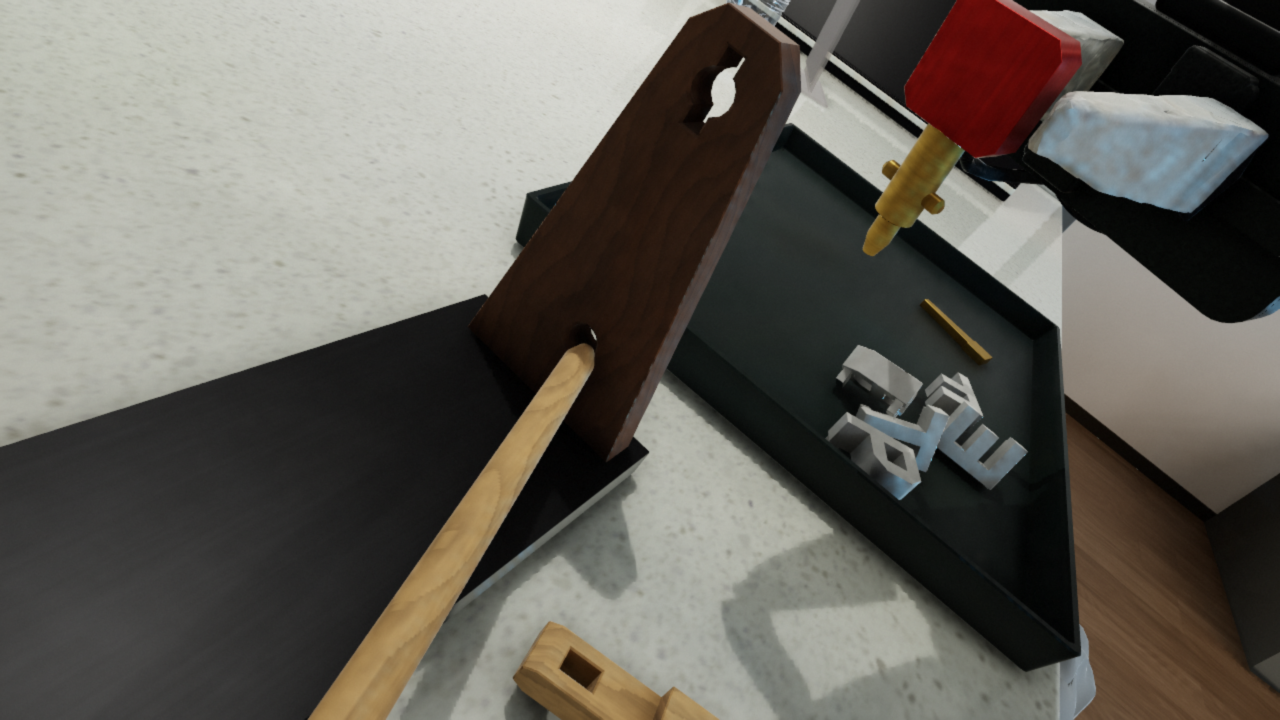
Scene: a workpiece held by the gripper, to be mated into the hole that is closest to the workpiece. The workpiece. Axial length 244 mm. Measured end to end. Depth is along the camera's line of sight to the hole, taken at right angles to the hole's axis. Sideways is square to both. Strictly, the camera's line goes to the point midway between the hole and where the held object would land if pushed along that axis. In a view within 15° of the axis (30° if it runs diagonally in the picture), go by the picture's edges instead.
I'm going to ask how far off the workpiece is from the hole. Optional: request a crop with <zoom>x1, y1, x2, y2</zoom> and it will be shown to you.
<zoom>490, 280, 640, 430</zoom>
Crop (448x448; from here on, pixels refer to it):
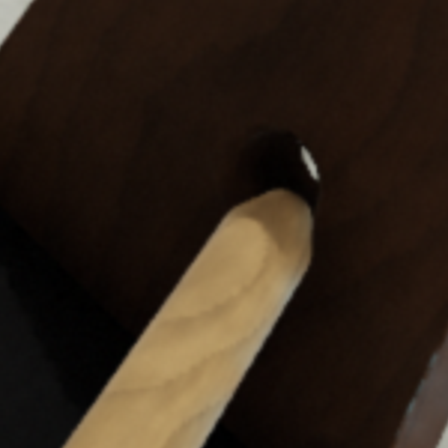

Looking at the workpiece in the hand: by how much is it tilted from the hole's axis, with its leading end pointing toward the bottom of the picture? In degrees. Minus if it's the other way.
-14

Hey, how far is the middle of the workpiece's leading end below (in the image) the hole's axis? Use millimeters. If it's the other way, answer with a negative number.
3.1

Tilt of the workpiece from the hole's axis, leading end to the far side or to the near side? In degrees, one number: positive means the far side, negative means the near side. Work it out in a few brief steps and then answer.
Leading end at [283, 216]
30 mm back along its center line: [178, 378]
If it were straight, that would be at [58, 327]
The difference has a component of 69.6 px to the near side
At about 9.95 px/mm, that's 69.6 / 9.95 = 7.0 mm
Its rear end leans asin(7.0 / 30) = 13° that way, so its leading end points to the far side
=> 13

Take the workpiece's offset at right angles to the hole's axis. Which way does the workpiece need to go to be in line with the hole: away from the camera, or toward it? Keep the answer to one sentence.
It needs to go away from the camera.

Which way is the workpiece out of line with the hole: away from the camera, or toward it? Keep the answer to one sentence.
It is out of line toward the camera.
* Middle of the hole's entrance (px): [273, 181]
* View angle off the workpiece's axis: 28°
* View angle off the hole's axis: 38°
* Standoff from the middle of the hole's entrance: 3.9 mm
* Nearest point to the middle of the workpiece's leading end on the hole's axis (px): [248, 192]
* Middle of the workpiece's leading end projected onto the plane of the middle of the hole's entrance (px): [308, 204]
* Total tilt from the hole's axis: 20°
